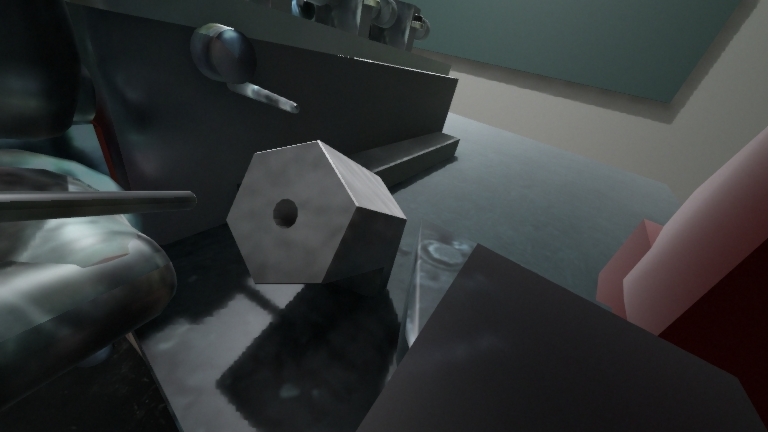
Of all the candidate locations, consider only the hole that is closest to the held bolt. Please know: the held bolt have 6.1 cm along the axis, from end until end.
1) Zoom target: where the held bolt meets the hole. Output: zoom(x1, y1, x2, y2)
zoom(20, 0, 450, 430)
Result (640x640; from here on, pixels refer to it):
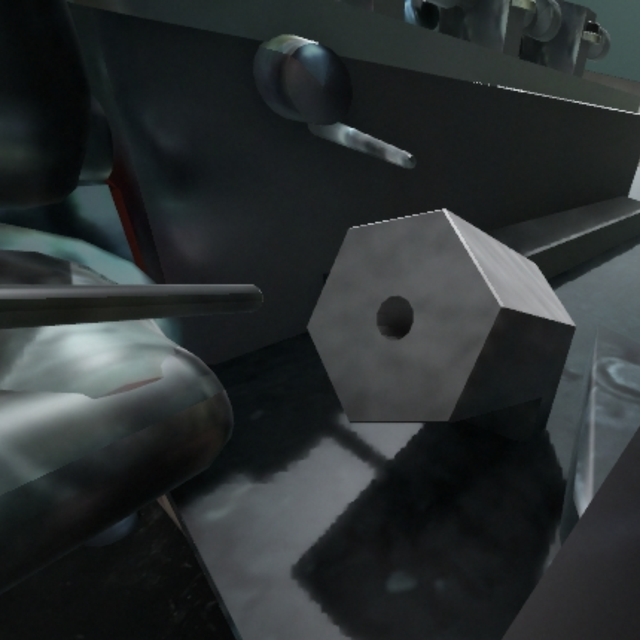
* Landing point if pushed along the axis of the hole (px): (349, 310)
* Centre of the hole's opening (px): (394, 317)
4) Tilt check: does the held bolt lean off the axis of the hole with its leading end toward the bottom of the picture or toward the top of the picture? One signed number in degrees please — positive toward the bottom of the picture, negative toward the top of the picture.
-9
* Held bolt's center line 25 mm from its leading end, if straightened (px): (2, 263)
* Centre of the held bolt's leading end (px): (254, 298)
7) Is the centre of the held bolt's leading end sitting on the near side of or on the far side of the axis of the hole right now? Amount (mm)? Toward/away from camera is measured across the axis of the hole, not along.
Far side, 11 mm
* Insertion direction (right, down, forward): [0.34, 0.08, 0.94]
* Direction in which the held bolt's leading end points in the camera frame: [0.28, -0.09, 0.95]
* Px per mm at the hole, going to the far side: 4.3
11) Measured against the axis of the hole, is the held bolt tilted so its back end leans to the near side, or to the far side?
Near side
